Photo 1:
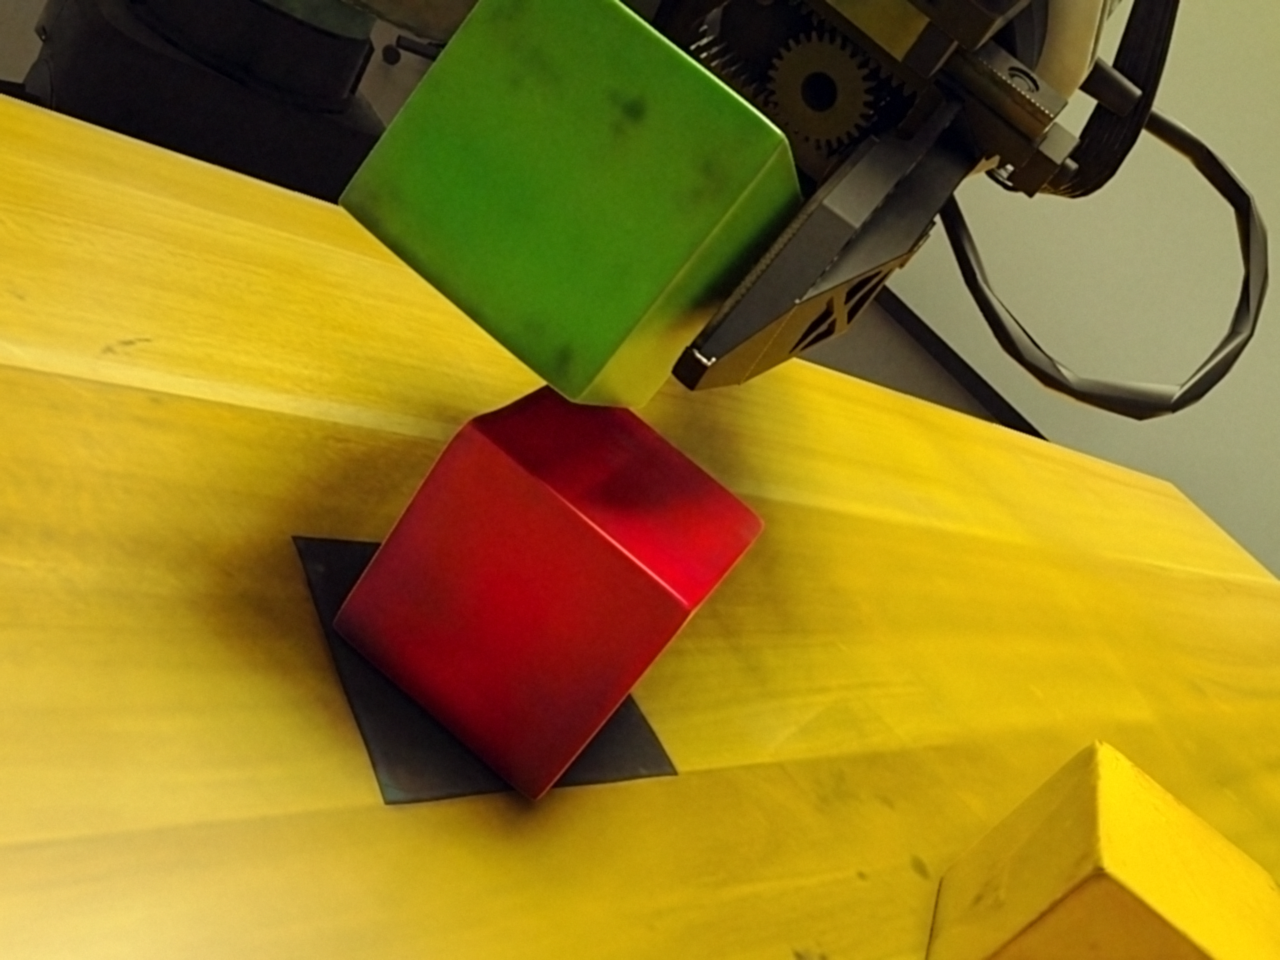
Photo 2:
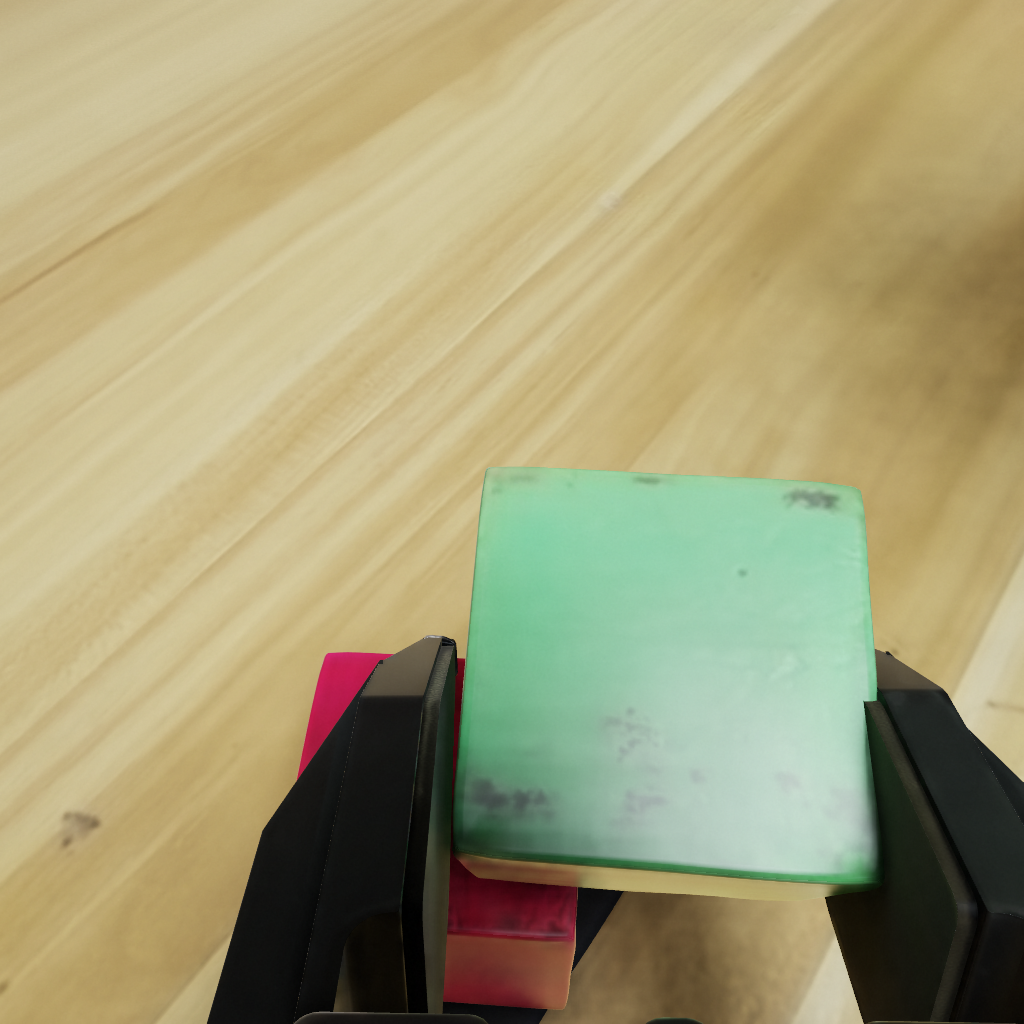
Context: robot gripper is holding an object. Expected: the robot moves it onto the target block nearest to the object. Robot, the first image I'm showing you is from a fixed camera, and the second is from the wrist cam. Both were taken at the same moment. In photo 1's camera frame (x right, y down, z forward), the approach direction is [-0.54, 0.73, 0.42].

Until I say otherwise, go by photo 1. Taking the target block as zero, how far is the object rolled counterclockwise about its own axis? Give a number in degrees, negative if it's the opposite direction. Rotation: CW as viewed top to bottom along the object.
-0.8
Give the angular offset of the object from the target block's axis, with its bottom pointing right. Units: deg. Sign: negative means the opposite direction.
-4.1
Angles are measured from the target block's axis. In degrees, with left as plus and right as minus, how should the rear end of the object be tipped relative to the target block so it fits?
+4.1°
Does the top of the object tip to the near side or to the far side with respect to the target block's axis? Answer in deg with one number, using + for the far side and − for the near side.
+14.6
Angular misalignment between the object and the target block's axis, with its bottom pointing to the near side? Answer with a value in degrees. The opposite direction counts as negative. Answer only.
+14.6
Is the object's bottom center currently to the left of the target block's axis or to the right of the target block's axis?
left
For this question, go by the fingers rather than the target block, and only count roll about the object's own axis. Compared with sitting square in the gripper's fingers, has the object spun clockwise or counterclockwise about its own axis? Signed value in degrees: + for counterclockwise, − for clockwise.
-2.7
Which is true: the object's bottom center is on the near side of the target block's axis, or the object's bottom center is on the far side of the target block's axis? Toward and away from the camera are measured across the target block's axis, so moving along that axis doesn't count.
far side
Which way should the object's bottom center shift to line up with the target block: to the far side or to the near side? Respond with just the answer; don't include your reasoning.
near side
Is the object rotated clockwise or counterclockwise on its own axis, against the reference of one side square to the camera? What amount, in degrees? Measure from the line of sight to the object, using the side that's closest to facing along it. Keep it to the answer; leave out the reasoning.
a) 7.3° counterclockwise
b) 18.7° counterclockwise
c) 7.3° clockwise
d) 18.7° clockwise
d
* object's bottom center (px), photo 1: (504, 318)
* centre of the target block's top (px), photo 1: (631, 472)
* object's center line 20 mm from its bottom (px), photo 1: (592, 201)
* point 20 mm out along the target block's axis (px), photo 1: (711, 364)
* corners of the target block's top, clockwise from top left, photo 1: (459, 414), (583, 365), (772, 520), (695, 613)
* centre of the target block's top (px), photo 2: (437, 779)
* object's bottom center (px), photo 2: (635, 731)
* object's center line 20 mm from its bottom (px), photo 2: (651, 697)
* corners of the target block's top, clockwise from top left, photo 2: (321, 647), (583, 661), (577, 940), (264, 919)
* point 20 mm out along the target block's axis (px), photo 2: (427, 711)
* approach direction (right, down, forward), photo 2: [0.00, 0.62, 0.78]
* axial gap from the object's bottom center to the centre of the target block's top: 8 mm
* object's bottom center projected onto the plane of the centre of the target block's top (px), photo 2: (630, 757)
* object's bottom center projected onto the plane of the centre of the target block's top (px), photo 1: (476, 363)
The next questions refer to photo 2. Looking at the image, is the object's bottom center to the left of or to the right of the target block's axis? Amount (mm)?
right, 26 mm
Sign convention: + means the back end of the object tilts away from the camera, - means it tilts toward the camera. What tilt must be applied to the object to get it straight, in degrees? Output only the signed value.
+15.1
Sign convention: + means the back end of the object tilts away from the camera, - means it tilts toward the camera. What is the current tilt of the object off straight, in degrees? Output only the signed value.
-15.1
